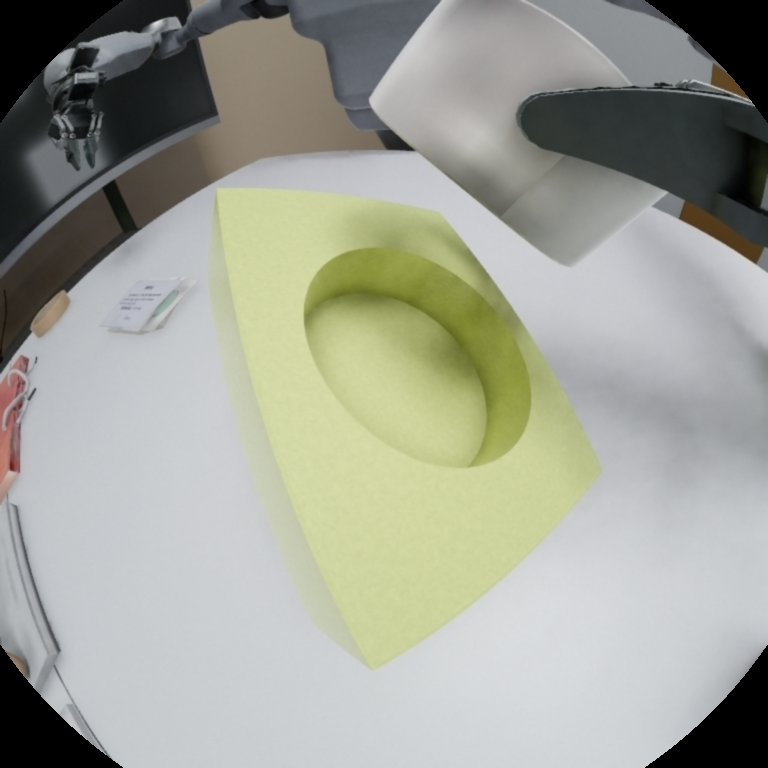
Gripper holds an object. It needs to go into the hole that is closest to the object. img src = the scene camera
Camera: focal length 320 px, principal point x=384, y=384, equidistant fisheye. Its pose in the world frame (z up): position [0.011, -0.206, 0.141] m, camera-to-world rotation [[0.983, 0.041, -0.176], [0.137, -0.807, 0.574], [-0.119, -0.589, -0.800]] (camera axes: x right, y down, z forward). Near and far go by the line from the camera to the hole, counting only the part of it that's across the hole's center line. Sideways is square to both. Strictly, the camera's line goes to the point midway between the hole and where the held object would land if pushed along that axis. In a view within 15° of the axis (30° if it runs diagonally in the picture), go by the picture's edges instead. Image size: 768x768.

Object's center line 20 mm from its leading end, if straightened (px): x=530, y=107
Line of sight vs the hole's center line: 51.9°
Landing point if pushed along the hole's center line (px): x=416, y=264
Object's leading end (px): x=483, y=169

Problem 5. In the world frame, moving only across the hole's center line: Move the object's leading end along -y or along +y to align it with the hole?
-y
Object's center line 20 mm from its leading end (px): x=537, y=113

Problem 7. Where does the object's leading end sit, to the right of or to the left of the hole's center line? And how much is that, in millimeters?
15.5 mm left

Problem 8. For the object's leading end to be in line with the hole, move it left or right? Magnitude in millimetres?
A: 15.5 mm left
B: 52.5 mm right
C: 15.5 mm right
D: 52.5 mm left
C
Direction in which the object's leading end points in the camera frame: [-0.50, 0.43, 0.75]

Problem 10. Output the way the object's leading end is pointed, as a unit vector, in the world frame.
[-0.61, 0.02, -0.79]
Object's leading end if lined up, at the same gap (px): x=532, y=230

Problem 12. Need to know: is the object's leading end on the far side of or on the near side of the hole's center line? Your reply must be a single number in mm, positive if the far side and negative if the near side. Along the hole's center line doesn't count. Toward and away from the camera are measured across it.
21.7

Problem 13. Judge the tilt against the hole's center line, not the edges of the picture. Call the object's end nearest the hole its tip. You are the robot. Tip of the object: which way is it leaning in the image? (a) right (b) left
b

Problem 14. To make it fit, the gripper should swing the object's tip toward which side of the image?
Right

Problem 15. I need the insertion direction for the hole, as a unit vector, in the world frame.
[-0.53, 0.00, -0.85]
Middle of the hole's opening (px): x=436, y=336
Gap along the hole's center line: 34.2 mm

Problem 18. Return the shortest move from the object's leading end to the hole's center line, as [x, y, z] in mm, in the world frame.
[6.2, -25.7, -3.8]
